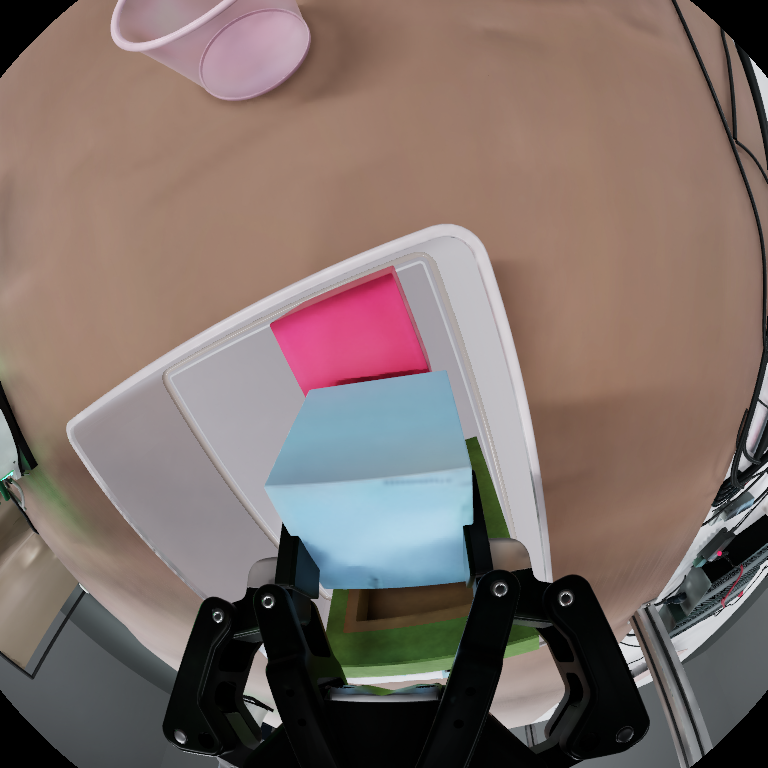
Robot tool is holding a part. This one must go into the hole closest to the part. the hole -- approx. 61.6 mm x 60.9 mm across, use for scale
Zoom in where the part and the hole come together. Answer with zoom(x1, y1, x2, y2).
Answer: zoom(210, 340, 590, 720)
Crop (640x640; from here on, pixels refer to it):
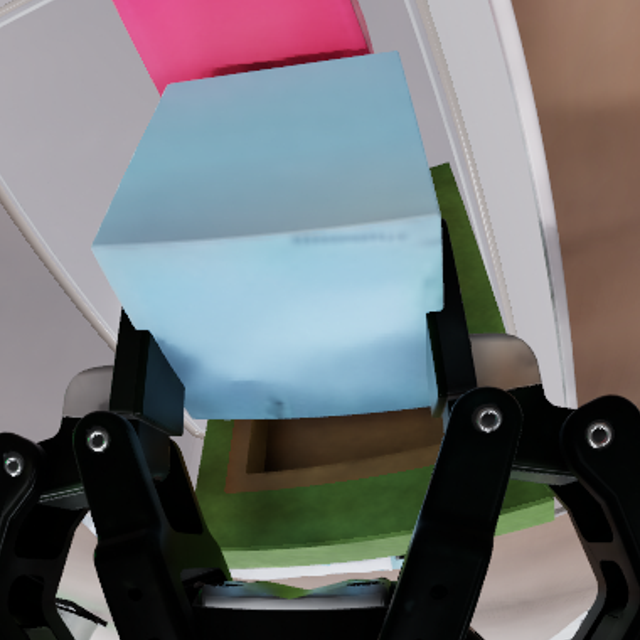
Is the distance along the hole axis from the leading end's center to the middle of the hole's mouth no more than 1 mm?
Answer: No
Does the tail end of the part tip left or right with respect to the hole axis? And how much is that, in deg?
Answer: Right, 7.8°
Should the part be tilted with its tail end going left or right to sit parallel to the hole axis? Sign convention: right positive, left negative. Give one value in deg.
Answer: -7.8
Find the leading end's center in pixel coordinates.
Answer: [316, 320]
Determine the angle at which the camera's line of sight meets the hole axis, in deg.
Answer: 39.1°
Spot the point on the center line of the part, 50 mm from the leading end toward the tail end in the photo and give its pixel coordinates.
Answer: [279, 175]
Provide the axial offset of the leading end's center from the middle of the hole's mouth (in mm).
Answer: 32.5 mm
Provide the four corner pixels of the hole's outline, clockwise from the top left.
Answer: [262, 323], [429, 284], [459, 439], [245, 474]
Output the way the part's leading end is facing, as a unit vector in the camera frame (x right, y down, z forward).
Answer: [0.18, 0.88, 0.44]
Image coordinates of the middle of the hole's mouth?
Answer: [346, 376]
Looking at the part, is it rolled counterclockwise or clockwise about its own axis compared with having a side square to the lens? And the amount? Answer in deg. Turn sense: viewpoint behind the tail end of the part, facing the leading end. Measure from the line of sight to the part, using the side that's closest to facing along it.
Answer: Clockwise, 12.3°
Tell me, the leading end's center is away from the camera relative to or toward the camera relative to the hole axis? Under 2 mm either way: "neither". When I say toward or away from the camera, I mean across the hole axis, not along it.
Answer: Toward
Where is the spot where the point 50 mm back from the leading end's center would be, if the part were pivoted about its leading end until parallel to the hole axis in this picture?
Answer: [242, 173]
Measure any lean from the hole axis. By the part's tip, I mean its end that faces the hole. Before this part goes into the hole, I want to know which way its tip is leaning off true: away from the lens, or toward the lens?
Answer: Away from the lens
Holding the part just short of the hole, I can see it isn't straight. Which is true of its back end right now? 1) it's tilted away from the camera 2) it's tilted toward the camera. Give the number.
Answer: 2
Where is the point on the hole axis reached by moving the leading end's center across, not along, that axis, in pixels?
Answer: [312, 310]
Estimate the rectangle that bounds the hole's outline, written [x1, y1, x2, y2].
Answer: [245, 284, 459, 474]
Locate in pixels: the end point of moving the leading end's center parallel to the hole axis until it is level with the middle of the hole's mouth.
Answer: [351, 385]
